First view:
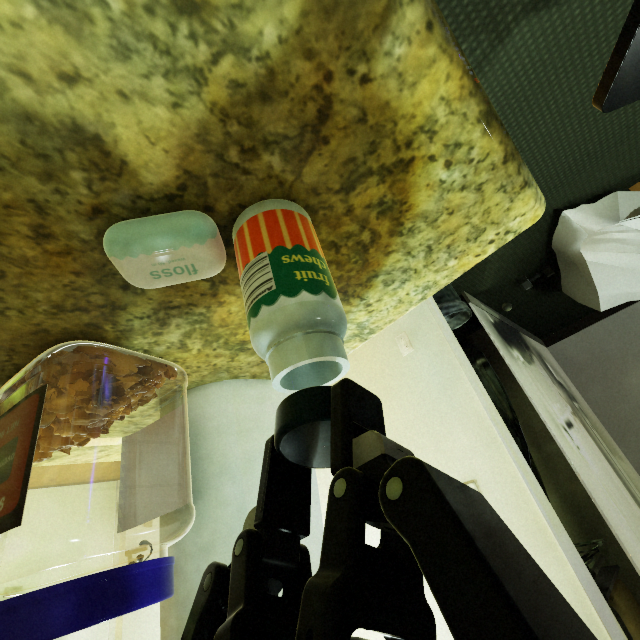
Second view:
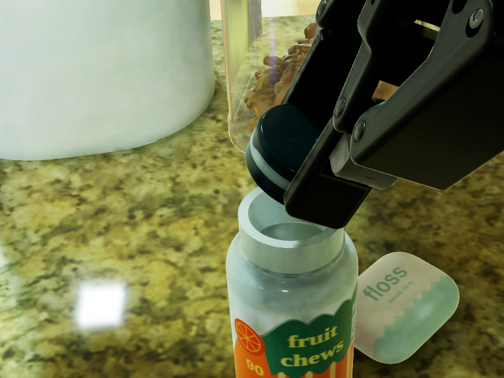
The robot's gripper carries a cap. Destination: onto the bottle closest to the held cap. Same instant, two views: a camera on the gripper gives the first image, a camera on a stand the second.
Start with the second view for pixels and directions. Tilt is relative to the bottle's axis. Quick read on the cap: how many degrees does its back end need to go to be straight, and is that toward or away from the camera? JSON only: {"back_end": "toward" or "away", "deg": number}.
{"back_end": "away", "deg": 3}

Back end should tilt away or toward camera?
away

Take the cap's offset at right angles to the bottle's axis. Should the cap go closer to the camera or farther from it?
Farther

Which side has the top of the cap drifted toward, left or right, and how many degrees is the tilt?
Right, 21°

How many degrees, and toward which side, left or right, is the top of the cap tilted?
21 degrees, right

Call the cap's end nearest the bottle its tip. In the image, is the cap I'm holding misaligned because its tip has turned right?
No

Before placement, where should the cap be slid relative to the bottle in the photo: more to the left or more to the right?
It should be slid more to the left.

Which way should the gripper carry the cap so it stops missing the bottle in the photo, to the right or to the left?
It should carry it to the left.

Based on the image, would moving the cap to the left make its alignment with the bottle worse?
No
